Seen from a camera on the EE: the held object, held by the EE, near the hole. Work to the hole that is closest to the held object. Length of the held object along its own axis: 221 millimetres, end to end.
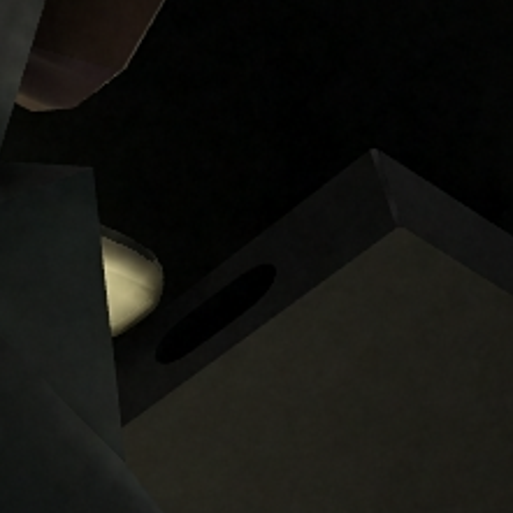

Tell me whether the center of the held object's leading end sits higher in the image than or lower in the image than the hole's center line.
Lower

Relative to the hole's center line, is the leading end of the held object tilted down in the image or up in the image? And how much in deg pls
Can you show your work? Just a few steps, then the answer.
Leading end at [141, 315]
10 mm back along its center line: [87, 290]
If it were straight, that would be at [85, 284]
The difference has a component of 4.5 px down in the image
At about 7.56 px/mm, that's 4.5 / 7.56 = 0.6 mm
Its back end leans asin(0.6 / 10) = 3° that way, so its leading end points up in the image
So: Up, 3 deg

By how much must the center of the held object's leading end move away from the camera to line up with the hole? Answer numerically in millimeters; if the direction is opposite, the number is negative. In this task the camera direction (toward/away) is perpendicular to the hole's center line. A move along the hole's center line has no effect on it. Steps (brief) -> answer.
Leading end at [141, 315], hole at [213, 314]
Gap along the axis ≈ 2.8 mm
Pushed straight in, it lands at [156, 323]
Its miss has a component of 45.8 px away from the camera
Scale that way ≈ 4.6 px/mm
Offset = 45.8 / 4.6 = 10.0 mm
So: -10.0

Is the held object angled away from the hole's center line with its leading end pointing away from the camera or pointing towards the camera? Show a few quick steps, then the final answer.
Leading end at [141, 315]
10 mm back along its center line: [87, 290]
If it were straight, that would be at [85, 284]
The difference has a component of 4.1 px towards the camera
At about 4.19 px/mm, that's 4.1 / 4.19 = 1.0 mm
Its back end leans asin(1.0 / 10) = 6° that way, so its leading end points away from the camera
So: Away
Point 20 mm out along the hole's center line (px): [98, 250]
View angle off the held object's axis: 50 deg
